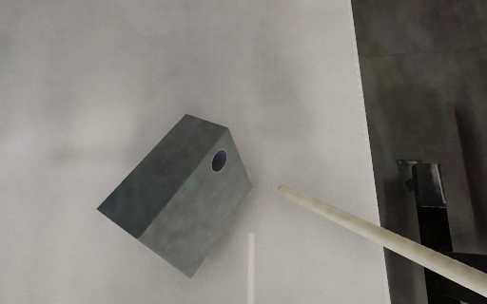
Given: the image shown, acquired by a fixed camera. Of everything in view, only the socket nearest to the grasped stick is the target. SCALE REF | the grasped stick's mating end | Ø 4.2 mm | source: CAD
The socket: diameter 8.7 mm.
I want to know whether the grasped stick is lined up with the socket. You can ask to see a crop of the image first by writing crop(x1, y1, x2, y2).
crop(200, 90, 380, 270)
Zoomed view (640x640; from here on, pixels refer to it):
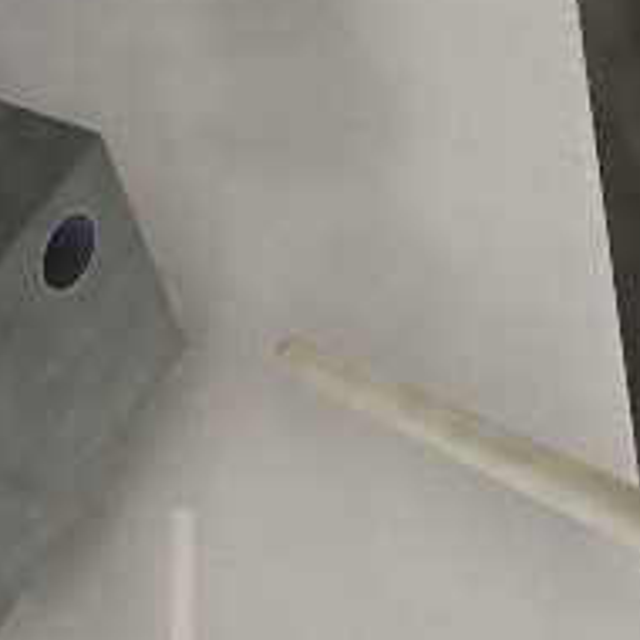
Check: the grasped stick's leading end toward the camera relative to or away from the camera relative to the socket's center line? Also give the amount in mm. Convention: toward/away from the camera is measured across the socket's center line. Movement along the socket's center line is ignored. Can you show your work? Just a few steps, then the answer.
Leading end at [283, 349], socket at [69, 252]
Gap along the axis ≈ 23.6 mm
Pushed straight in, it lands at [101, 273]
Its miss has a component of 37.4 px away from the camera
Scale that way ≈ 5.0 px/mm
Offset = 37.4 / 5.0 = 7.5 mm
Final answer: Away, 7.5 mm
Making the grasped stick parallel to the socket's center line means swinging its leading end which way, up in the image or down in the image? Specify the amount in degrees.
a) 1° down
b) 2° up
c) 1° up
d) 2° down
d
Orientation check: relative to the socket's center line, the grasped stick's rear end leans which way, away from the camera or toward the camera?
Toward
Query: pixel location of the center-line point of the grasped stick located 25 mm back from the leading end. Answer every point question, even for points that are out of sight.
[520, 462]
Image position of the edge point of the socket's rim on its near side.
[47, 242]
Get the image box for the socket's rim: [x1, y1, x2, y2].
[42, 212, 95, 291]
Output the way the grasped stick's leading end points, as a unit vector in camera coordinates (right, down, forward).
[-0.73, -0.30, 0.61]
